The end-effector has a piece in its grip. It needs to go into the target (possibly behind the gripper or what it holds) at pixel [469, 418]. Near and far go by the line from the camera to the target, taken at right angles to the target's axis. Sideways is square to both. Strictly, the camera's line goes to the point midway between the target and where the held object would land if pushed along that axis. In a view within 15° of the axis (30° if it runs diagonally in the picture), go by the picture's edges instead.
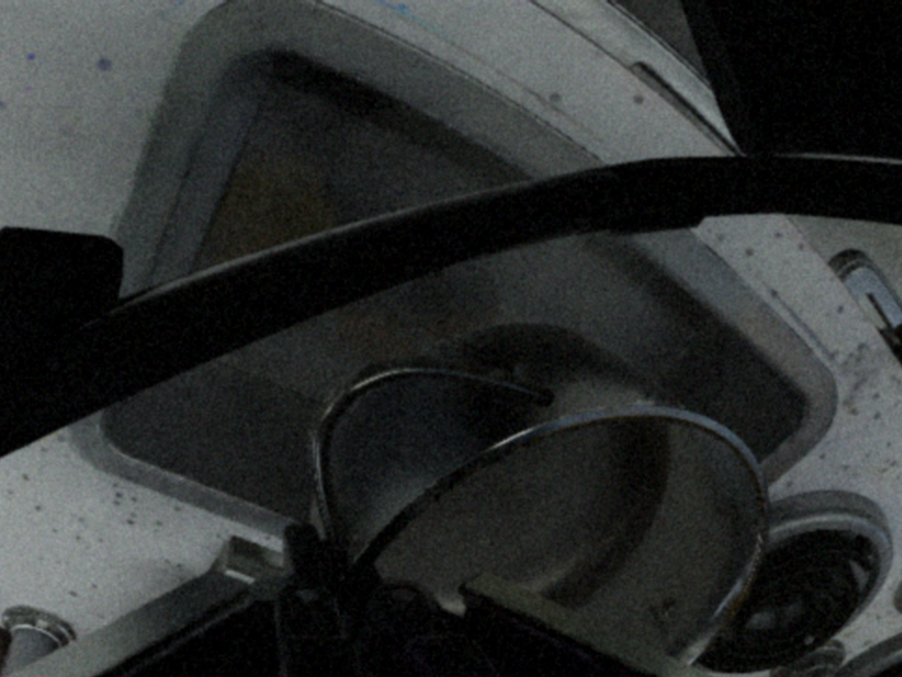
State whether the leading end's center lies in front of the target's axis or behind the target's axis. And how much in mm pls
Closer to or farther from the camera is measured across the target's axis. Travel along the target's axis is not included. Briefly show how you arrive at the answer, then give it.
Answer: Leading end at (488, 485), target at (469, 418)
Gap along the axis ≈ 24.4 mm
Pushed straight in, it lands at (480, 434)
Its miss has a component of 17.5 px away from the viewer
Scale that way ≈ 2.25 px/mm
Offset = 17.5 / 2.25 = 7.8 mm
Final answer: 7.8 mm behind

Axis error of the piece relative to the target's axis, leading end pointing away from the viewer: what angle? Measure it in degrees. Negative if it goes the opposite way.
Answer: 5

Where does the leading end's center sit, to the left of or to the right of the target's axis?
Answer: right

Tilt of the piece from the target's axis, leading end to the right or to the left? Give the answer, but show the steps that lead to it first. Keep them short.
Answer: Leading end at (488, 485)
30 mm back along its center line: (523, 549)
If it were straight, that would be at (498, 561)
The difference has a component of 25.7 px to the right
At about 3.42 px/mm, that's 25.7 / 3.42 = 7.5 mm
Its rear end leans asin(7.5 / 30) = 14° that way, so its leading end points to the left
Final answer: left
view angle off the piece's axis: 43°
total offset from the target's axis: 8.2 mm
